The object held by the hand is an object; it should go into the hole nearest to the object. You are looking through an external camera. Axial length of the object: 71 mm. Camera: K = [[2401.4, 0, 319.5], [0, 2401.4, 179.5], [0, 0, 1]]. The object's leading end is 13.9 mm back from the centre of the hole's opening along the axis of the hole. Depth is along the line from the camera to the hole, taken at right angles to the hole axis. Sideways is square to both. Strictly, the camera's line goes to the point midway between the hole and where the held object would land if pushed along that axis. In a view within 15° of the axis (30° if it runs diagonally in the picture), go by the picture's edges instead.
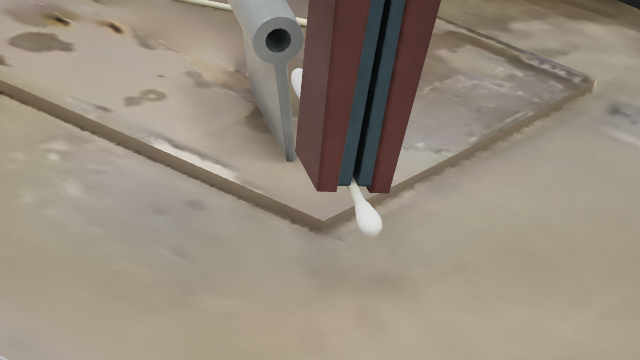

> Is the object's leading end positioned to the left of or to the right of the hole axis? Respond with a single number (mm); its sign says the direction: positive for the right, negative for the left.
0.3
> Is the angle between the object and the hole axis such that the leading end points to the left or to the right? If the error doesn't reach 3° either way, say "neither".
neither
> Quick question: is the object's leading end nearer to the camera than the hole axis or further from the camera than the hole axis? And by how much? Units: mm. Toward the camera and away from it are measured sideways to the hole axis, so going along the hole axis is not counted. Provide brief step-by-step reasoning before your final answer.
Leading end at (296, 71), hole at (278, 40)
Gap along the axis ≈ 13.9 mm
Pushed straight in, it lands at (283, 47)
Its miss has a component of 8.2 px further from the camera
Scale that way ≈ 3.75 px/mm
Offset = 8.2 / 3.75 = 2.2 mm
Final answer: further, 2.2 mm
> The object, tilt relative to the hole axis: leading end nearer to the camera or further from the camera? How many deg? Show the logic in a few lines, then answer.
If it were straight, the object would be seen about 29° from end-on
It's seen about 31° from end-on
Its rear end leans 31 - 29 = 2° further from the camera, so its leading end points nearer to the camera
Final answer: nearer, 2°
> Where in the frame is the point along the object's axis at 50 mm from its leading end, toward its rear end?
(349, 180)
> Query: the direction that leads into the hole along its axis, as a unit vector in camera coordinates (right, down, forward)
[-0.24, -0.46, 0.85]
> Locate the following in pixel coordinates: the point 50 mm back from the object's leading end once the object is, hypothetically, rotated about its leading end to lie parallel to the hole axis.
(351, 170)
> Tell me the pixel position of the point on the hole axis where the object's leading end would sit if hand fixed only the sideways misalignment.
(291, 65)
